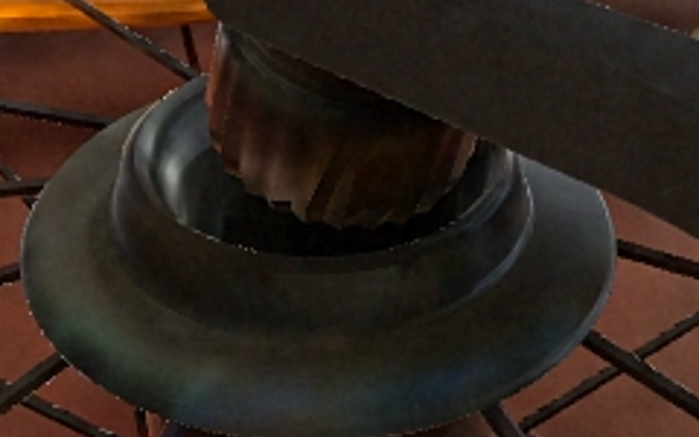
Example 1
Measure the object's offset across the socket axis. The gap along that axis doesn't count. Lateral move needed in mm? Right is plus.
-1.3 mm
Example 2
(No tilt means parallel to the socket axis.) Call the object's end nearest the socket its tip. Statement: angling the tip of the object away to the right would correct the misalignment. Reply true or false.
true
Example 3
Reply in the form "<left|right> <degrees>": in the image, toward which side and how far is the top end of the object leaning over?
right 10
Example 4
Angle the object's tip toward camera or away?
toward
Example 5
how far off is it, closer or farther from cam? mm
closer, 6.6 mm
